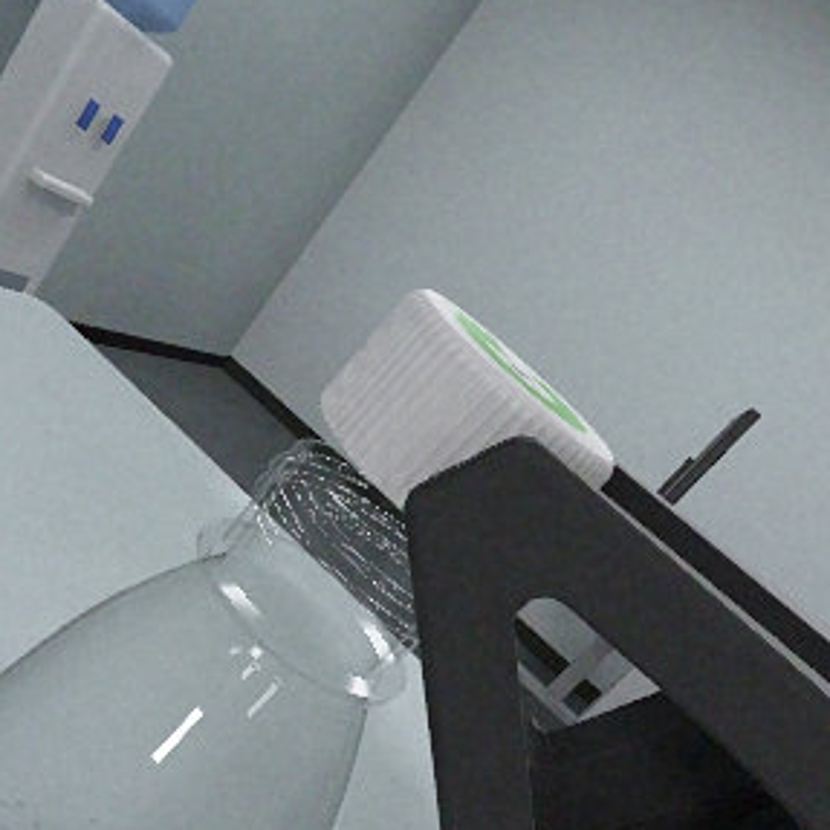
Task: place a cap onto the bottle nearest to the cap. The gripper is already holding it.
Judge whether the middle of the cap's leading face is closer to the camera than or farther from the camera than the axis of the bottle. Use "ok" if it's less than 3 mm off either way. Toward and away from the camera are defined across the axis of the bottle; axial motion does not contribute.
ok

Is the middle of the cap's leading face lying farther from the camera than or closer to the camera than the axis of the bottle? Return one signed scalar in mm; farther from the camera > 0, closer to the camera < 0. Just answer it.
1.5

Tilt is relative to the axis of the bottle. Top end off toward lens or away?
toward

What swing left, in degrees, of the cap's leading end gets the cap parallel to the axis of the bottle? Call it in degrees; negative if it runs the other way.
-3

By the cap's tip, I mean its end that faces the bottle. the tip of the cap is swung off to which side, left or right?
left
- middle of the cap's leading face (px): (420, 478)
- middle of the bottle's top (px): (387, 508)
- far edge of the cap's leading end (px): (438, 457)
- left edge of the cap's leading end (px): (325, 391)
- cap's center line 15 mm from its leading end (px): (507, 384)
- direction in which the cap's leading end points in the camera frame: [-0.62, 0.69, 0.38]
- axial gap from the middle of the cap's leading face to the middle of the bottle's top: 5.1 mm
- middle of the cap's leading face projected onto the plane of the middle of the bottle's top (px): (393, 509)
